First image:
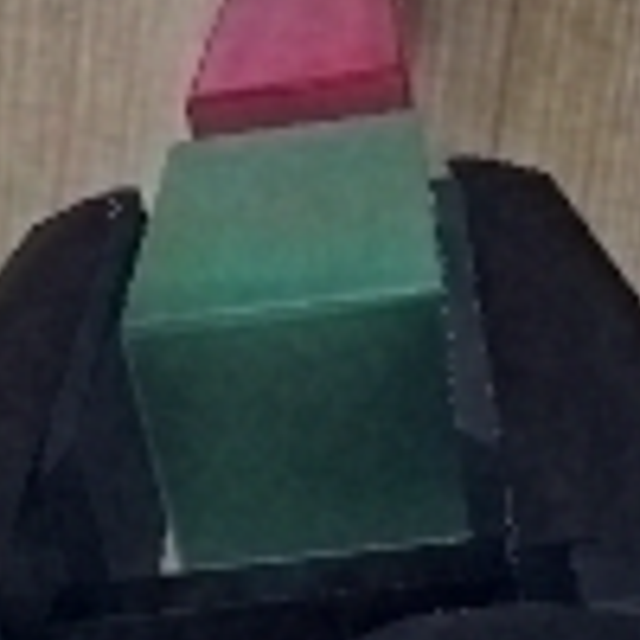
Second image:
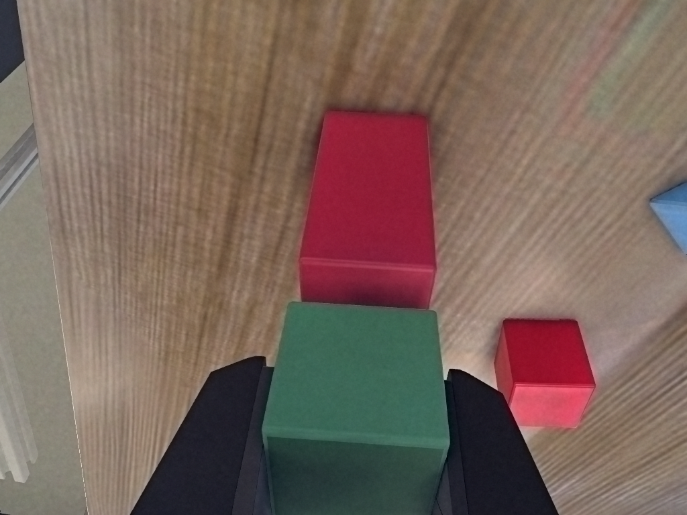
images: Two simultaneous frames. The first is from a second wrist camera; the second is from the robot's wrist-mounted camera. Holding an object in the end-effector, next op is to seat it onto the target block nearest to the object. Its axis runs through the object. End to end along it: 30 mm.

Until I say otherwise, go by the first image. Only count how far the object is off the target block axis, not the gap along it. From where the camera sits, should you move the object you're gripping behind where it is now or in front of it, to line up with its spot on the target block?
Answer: Behind

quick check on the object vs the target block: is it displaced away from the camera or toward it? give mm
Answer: toward the camera, 1.0 mm

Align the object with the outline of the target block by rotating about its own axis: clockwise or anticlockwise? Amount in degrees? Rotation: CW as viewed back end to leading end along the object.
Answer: Anticlockwise, 0.3°

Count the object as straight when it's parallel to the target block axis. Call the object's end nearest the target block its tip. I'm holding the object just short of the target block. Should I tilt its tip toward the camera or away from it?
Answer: Away from the camera.

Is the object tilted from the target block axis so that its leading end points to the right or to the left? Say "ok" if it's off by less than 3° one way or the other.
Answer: ok
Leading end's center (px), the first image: (313, 230)
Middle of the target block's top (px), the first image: (312, 190)
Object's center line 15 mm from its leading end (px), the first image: (309, 322)
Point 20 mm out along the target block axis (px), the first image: (306, 281)
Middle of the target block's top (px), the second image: (364, 309)
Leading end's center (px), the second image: (359, 353)
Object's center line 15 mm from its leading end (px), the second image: (355, 413)
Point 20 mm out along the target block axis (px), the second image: (359, 387)
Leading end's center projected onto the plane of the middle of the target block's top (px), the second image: (361, 312)
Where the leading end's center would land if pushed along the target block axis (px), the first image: (315, 183)

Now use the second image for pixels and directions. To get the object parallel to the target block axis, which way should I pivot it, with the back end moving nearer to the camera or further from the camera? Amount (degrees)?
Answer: Further, 6.4°
